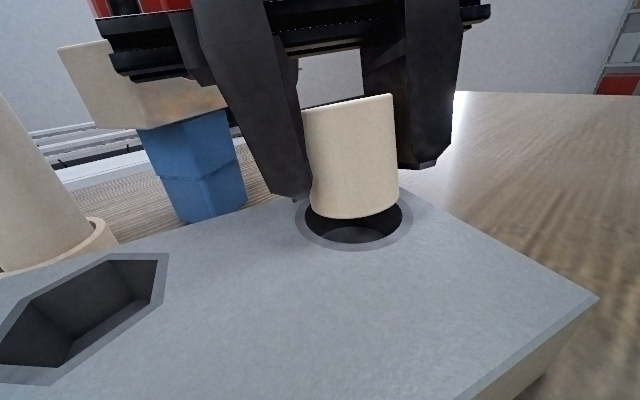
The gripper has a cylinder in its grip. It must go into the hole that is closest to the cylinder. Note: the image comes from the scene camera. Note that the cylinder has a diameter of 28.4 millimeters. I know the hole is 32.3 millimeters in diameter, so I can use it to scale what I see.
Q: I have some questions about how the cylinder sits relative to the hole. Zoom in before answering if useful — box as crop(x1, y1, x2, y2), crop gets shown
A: crop(220, 40, 460, 280)
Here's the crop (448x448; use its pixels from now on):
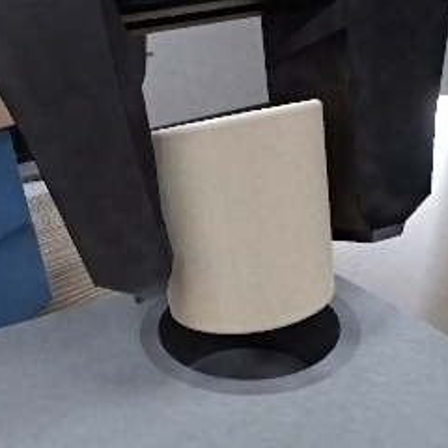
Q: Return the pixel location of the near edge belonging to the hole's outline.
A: [247, 380]
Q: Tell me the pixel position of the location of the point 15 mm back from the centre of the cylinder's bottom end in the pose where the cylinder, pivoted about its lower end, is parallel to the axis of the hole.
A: [249, 216]
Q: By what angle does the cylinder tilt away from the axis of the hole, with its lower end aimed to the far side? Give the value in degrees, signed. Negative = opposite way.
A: -8
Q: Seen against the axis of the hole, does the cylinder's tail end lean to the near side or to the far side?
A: far side
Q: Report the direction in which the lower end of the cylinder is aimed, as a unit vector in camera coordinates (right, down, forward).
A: [0.18, 0.91, 0.36]
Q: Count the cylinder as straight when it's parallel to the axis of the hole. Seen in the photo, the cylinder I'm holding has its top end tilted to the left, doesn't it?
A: Yes
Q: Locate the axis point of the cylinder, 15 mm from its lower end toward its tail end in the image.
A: [238, 214]
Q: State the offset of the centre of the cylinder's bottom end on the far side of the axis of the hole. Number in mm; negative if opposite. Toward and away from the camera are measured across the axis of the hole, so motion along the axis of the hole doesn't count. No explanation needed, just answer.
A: 0
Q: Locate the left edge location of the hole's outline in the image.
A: [158, 322]
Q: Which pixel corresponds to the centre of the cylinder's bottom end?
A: [250, 297]
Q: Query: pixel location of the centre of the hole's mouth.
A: [246, 321]
